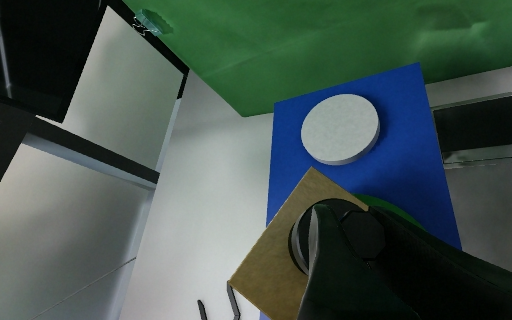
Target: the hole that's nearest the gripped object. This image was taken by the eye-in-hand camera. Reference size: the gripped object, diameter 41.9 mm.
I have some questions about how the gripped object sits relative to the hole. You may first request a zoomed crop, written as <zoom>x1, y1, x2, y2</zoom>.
<zoom>240, 170, 390, 320</zoom>
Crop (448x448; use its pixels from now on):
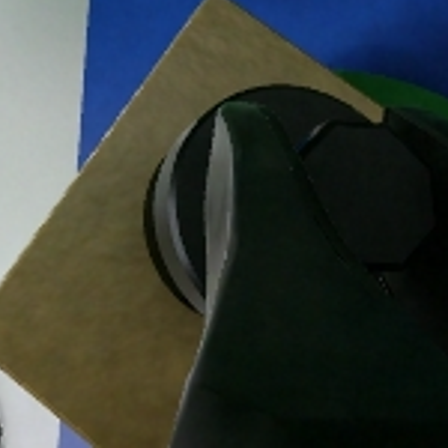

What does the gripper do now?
Move the gripped object 4 mm farther from the camera. Then guide it straight in.
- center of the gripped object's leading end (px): (267, 216)
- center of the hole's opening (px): (238, 222)
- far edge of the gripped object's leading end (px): (377, 202)
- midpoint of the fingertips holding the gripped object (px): (320, 143)
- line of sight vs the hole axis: 17°
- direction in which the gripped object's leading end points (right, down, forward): [-0.04, 0.37, 0.93]
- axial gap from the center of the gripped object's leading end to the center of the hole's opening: 33 mm
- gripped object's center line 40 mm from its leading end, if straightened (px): (364, 204)
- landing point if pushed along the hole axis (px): (219, 223)
